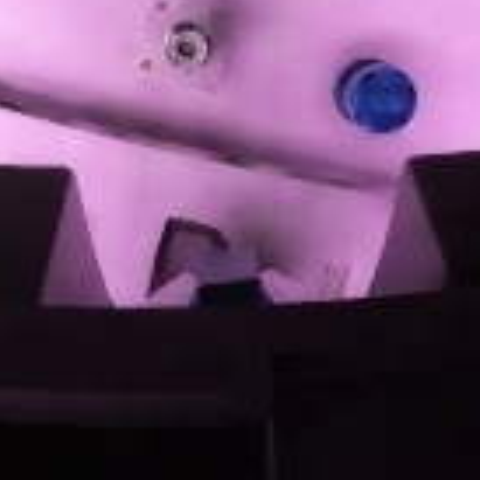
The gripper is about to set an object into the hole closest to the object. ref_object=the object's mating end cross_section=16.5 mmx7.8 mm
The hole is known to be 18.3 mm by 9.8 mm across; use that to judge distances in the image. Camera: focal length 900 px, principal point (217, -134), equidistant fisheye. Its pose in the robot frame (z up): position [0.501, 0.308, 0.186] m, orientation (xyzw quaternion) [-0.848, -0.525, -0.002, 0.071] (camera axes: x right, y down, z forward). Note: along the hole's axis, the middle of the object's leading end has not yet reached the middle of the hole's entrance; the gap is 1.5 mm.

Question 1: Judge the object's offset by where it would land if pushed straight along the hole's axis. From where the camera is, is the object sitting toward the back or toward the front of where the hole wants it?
back
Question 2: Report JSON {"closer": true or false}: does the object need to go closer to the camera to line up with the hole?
{"closer": true}
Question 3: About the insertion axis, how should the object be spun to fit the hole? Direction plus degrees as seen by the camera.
CW 22.1°
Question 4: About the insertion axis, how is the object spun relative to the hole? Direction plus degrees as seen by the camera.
CCW 22.1°
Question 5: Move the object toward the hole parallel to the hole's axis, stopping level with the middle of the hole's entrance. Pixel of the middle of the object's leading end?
(228, 284)
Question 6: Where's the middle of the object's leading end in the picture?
(229, 287)
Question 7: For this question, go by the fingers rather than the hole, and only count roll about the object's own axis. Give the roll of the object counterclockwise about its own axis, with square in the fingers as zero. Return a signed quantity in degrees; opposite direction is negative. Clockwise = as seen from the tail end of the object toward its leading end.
6.5
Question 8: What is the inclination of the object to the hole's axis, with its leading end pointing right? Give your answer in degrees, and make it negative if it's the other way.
4.0
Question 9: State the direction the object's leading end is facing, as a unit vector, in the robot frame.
[0.04, 0.06, -1.00]
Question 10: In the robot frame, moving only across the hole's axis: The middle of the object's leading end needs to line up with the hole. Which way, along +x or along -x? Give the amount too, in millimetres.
5.1 mm -x
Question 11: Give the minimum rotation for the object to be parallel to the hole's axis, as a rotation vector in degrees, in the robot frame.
[-4, 2, 0]
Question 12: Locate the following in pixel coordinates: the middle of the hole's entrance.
(189, 277)
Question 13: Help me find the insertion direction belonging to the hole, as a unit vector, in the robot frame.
[0.00, 0.00, -1.00]
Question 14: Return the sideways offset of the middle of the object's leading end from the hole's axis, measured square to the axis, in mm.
7.9
